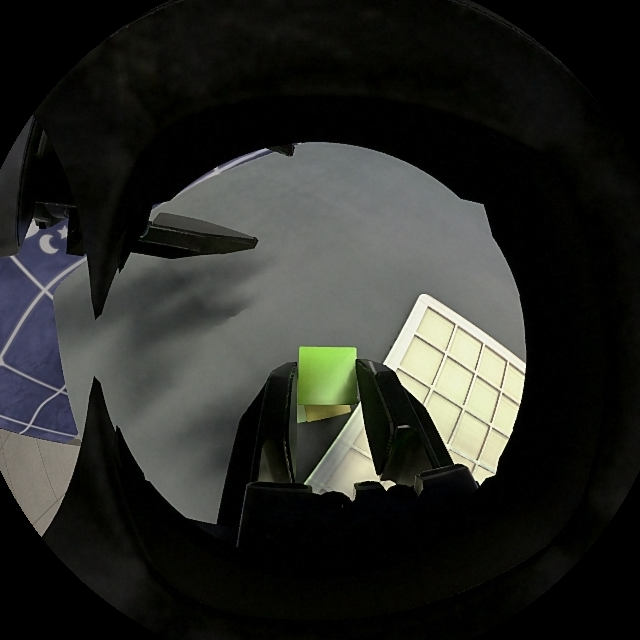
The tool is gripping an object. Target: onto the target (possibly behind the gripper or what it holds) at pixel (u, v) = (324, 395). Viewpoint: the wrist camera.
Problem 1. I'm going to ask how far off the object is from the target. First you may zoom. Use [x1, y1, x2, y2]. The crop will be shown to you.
[250, 330, 390, 470]
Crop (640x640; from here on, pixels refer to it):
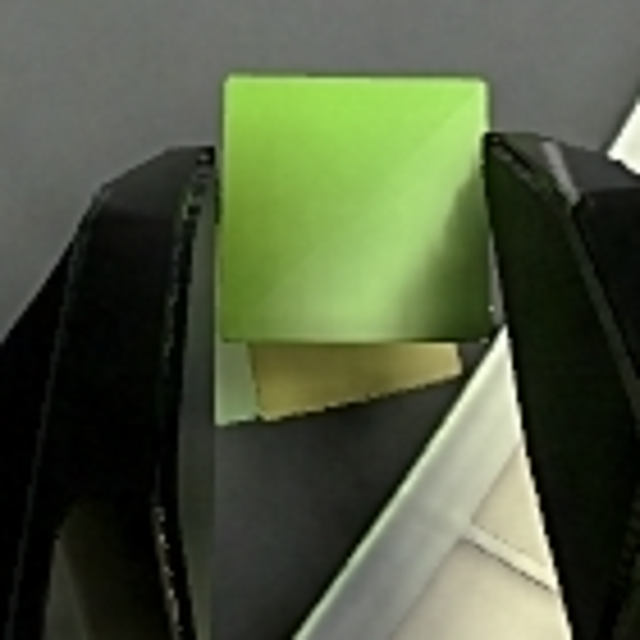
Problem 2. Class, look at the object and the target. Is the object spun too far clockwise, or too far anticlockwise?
clockwise
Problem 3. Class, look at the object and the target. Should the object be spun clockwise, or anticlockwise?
anticlockwise
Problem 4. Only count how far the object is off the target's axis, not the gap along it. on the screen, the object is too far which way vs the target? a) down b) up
b
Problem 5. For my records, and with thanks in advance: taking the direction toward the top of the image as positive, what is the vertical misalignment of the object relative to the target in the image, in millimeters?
+2 mm
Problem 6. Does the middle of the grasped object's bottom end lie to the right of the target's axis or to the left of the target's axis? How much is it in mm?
2 mm left
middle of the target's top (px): [341, 300]
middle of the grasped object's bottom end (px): [354, 212]
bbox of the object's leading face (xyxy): [219, 81, 486, 341]
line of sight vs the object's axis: 8°
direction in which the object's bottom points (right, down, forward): [-0.04, 0.34, 0.94]
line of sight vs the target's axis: 12°
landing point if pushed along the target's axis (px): [328, 283]
